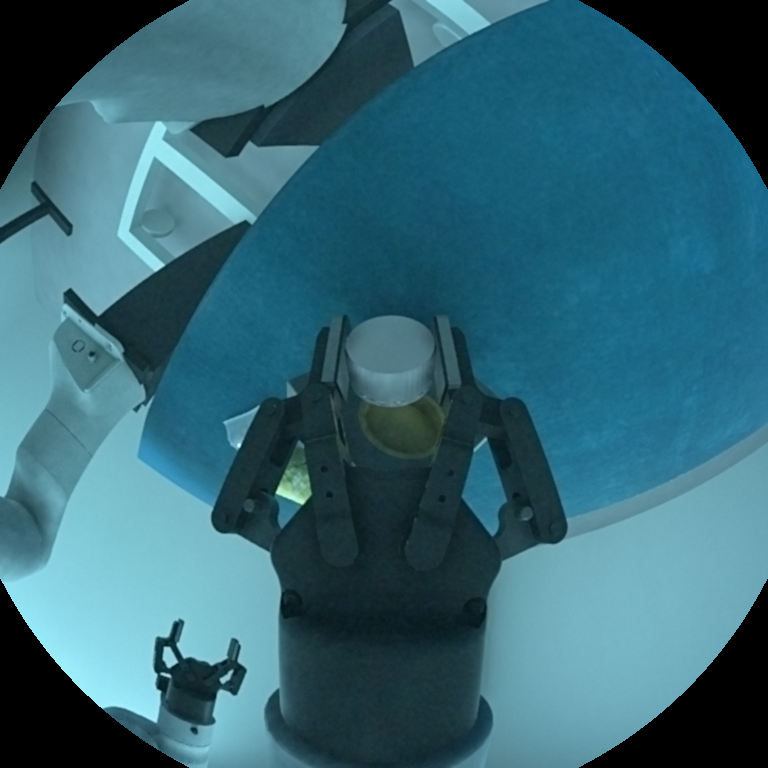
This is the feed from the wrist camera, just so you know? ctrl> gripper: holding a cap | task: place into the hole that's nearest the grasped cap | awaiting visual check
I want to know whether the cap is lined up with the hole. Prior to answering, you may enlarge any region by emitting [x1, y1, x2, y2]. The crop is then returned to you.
[280, 300, 510, 530]
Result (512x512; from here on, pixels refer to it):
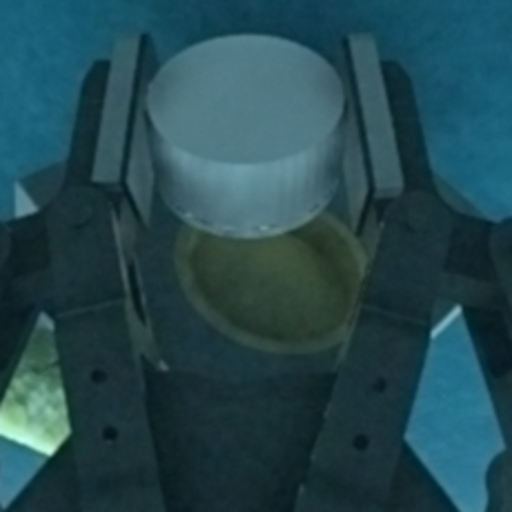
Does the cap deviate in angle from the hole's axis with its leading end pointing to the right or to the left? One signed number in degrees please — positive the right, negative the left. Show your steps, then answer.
Leading end at [247, 164]
20 mm back along its center line: [245, 96]
If it were straight, that would be at [270, 94]
The difference has a component of 21.7 px to the left
At about 4.97 px/mm, that's 21.7 / 4.97 = 4.4 mm
Its rear end leans asin(4.4 / 20) = 13° that way, so its leading end points to the right
Answer: 13
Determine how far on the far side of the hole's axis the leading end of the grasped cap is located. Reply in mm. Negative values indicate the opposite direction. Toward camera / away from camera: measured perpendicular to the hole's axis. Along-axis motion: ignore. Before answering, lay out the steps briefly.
Leading end at [247, 164], hole at [277, 264]
Gap along the axis ≈ 34.1 mm
Pushed straight in, it lands at [217, 258]
Its miss has a component of 15.4 px nearer to the camera
Scale that way ≈ 2.93 px/mm
Offset = 15.4 / 2.93 = 5.3 mm
Answer: -5.3
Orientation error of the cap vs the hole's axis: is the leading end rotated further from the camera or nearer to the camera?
further
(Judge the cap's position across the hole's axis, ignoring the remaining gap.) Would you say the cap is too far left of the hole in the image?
Yes
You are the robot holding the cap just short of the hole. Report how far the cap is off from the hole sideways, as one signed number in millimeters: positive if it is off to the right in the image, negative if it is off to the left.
-15.1 mm
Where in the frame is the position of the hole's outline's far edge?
[296, 204]
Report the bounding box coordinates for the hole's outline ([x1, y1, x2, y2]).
[188, 197, 361, 341]
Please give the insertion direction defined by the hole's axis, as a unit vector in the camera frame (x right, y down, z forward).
[-0.21, 0.68, 0.70]
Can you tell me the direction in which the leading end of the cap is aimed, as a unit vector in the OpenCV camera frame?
[0.04, 0.66, 0.75]
